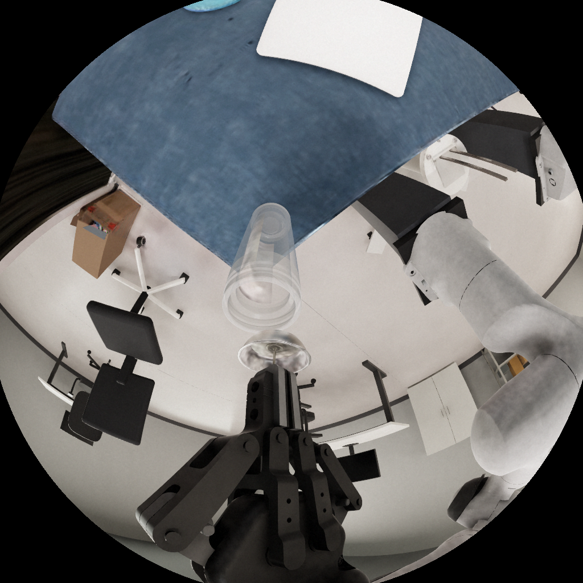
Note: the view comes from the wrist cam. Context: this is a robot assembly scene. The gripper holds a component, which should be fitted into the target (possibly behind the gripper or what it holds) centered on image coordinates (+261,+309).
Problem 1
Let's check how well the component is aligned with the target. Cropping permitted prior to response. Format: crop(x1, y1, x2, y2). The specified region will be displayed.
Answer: crop(210, 210, 380, 380)
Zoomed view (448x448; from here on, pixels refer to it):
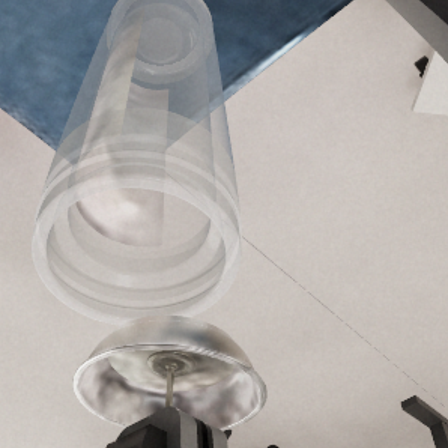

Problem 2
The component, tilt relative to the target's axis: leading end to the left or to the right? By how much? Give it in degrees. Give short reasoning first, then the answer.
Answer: Leading end at [172, 347]
10 mm back along its center line: [170, 381]
If it were straight, that would be at [172, 379]
The difference has a component of 2.5 px to the left
At about 4.05 px/mm, that's 2.5 / 4.05 = 0.6 mm
Its tail end leans asin(0.6 / 10) = 3° that way, so its leading end points to the right
Final answer: right, 3°

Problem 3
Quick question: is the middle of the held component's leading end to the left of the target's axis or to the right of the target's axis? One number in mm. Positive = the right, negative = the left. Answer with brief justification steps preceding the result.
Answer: Leading end at [172, 347], target at [135, 262]
Gap along the axis ≈ 28.9 mm
Pushed straight in, it lands at [171, 268]
Its miss has a component of 36.7 px to the right
Scale that way ≈ 3.42 px/mm
Offset = 36.7 / 3.42 = 10.7 mm
Final answer: 10.7

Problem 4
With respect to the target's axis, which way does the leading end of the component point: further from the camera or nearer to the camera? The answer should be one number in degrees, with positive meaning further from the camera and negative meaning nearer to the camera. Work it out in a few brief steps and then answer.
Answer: If it were straight, the component would be seen about 54° from end-on
It's seen about 57° from end-on
Its tail end leans 57 - 54 = 3° further from the camera, so its leading end points nearer to the camera
Final answer: -3

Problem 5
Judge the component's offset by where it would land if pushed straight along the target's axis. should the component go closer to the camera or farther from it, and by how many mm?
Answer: closer to the camera, 1.8 mm

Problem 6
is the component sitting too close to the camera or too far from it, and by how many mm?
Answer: too far from the camera, 1.8 mm

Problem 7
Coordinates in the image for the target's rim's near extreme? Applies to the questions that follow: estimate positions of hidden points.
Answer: [135, 188]

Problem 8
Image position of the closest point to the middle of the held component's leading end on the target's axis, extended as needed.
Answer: [130, 342]
